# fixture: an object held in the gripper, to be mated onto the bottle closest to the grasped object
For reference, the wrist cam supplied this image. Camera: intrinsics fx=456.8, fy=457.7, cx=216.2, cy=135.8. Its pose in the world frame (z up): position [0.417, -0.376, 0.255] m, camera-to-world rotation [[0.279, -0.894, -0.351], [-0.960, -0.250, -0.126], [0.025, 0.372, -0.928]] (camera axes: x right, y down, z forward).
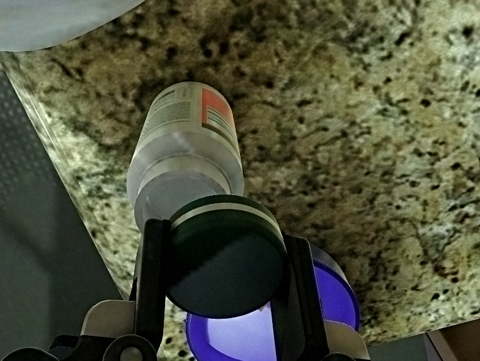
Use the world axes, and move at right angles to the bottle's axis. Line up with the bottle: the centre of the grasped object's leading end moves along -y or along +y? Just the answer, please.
+y
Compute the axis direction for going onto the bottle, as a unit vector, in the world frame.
[0.00, 0.00, -1.00]
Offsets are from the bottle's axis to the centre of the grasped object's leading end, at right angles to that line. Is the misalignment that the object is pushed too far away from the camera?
No
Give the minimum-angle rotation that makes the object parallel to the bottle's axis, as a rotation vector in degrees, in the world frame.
[-5, 5, 0]
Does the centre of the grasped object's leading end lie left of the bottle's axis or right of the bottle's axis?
Right
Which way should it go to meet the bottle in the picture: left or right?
Left
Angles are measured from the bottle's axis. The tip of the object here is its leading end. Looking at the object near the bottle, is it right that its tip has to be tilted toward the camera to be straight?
No
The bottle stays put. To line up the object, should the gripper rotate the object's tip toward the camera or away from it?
Rotate the tip 5.9° away from the camera.
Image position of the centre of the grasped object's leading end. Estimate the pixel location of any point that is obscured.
[220, 243]
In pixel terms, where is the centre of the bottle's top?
[183, 213]
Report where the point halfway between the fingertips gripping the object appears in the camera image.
[221, 240]
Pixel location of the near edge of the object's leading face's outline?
[222, 193]
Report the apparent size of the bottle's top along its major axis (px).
98
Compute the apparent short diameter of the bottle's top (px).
84
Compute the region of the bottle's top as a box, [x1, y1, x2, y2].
[133, 169, 232, 254]
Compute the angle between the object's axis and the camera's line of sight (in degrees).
41.4
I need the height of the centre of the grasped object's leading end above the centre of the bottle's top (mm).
27.5
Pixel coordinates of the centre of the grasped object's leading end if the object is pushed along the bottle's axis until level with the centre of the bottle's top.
[218, 201]
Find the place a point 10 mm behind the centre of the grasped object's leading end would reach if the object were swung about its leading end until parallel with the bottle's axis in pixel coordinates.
[221, 263]
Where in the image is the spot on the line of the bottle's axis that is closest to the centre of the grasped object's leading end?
[179, 258]
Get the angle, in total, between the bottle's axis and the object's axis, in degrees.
6.7
